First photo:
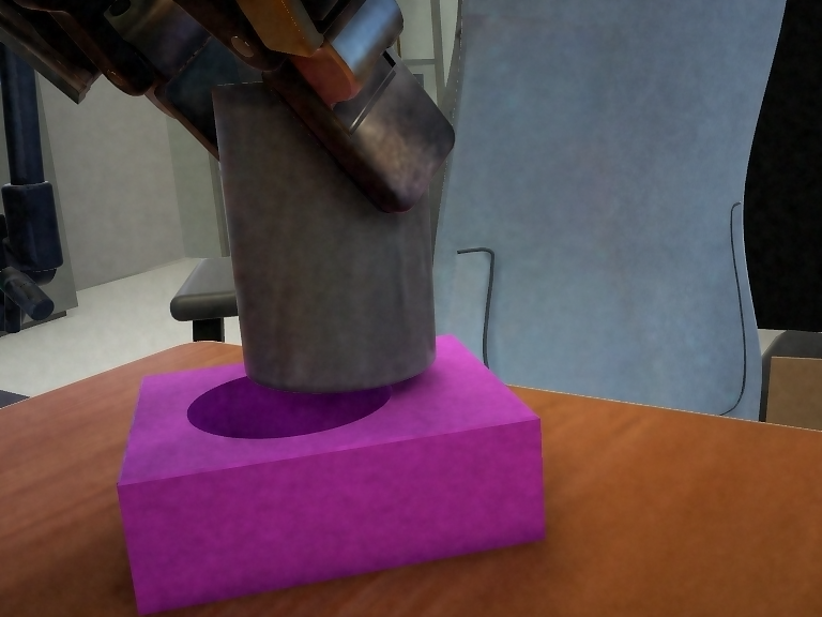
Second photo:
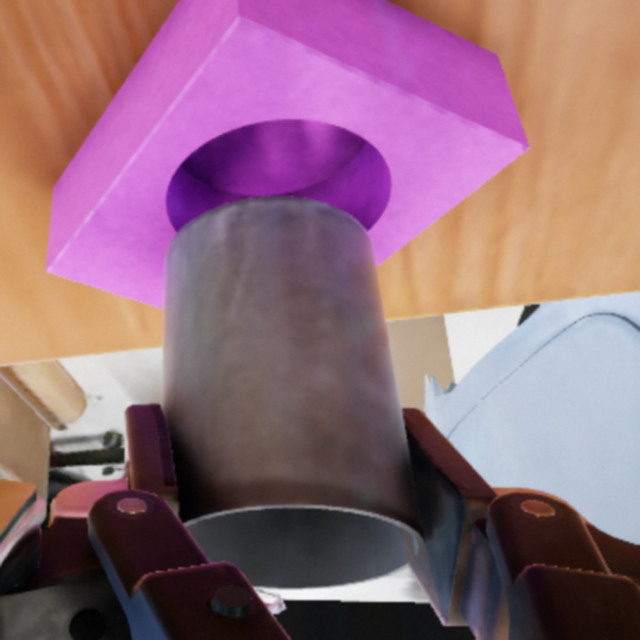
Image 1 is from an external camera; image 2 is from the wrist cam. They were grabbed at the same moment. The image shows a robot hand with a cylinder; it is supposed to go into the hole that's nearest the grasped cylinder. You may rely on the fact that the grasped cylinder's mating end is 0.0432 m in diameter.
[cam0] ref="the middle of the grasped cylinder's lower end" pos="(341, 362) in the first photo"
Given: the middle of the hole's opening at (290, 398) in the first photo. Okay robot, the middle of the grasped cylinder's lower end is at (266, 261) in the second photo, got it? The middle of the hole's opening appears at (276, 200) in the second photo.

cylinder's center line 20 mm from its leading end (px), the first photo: (334, 275)
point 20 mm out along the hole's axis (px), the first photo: (280, 309)
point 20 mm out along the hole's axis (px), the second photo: (284, 281)
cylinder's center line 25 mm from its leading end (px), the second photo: (274, 364)
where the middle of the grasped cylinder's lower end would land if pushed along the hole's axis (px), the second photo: (264, 243)
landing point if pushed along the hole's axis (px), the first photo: (343, 381)
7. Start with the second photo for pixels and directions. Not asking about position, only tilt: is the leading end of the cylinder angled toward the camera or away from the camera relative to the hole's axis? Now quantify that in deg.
toward, 0.7°
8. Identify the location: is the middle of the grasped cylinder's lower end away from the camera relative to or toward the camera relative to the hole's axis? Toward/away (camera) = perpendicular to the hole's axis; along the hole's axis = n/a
away
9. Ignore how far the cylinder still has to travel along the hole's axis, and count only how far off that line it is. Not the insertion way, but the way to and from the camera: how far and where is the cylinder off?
13.5 mm too far from the camera
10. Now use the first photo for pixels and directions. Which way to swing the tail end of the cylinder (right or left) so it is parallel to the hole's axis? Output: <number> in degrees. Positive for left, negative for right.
0.9
